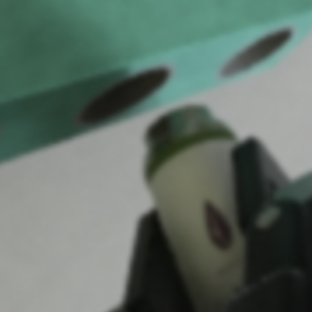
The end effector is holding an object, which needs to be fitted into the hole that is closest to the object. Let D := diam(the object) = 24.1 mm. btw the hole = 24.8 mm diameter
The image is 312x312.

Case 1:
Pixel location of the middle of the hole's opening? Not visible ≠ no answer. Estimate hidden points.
(125, 96)
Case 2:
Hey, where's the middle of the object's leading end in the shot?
(178, 129)
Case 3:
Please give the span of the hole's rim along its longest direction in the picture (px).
103
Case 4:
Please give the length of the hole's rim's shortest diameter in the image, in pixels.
27
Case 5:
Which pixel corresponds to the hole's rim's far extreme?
(132, 106)
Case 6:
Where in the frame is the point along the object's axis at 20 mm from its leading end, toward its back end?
(209, 199)
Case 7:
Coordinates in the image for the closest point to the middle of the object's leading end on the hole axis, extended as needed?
(149, 140)
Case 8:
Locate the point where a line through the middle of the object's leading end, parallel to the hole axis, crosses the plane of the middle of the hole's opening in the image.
(155, 87)
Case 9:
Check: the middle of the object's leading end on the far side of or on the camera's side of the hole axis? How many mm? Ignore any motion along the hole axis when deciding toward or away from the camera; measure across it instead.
Unclear from this view: somewhere between 6 mm to the camera's side and 8 mm to the far side. A closer look or another angle would help.
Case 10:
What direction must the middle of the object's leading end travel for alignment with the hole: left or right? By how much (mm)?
7 mm left
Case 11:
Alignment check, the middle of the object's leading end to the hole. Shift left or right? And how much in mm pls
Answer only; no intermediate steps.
7 mm left
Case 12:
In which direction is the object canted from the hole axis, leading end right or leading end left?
Right
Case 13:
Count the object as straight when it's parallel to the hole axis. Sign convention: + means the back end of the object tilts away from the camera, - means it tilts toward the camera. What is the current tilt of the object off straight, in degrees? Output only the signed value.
-19
